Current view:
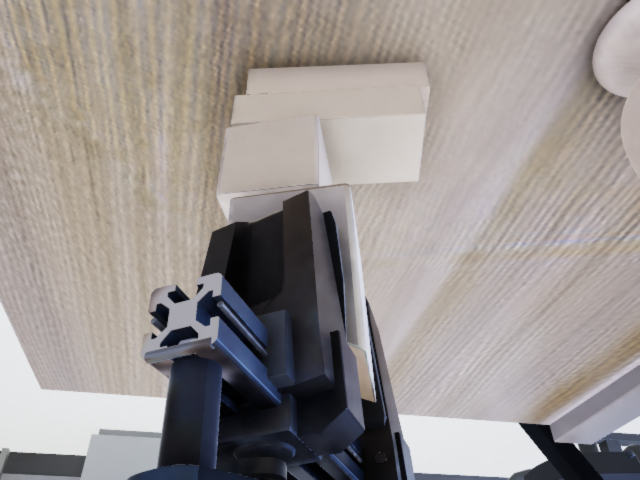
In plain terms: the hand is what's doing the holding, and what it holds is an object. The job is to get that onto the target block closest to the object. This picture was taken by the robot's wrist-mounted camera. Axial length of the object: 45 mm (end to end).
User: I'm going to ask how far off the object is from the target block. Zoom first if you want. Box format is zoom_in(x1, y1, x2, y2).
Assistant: zoom_in(210, 40, 520, 350)
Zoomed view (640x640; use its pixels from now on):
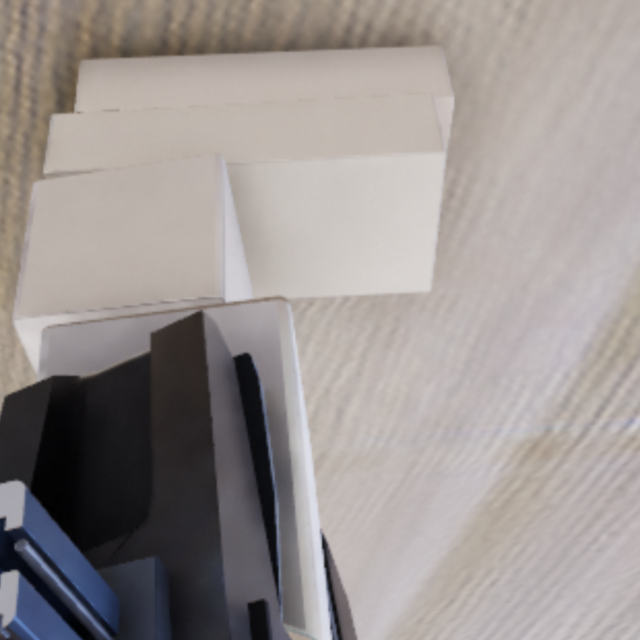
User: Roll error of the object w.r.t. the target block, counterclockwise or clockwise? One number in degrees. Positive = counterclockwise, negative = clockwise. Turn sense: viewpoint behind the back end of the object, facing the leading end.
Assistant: -1
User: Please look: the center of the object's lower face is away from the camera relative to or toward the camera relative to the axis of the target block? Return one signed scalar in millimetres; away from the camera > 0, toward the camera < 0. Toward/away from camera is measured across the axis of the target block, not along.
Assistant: -11.8
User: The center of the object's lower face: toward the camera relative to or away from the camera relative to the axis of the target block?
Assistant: toward
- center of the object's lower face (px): [182, 391]
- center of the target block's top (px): [141, 380]
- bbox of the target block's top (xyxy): [9, 292, 257, 454]
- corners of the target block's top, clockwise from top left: [9, 318], [225, 292], [257, 435], [70, 454]
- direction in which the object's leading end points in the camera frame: [-0.03, -0.76, 0.64]
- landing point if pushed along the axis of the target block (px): [183, 324]
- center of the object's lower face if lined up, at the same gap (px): [138, 445]
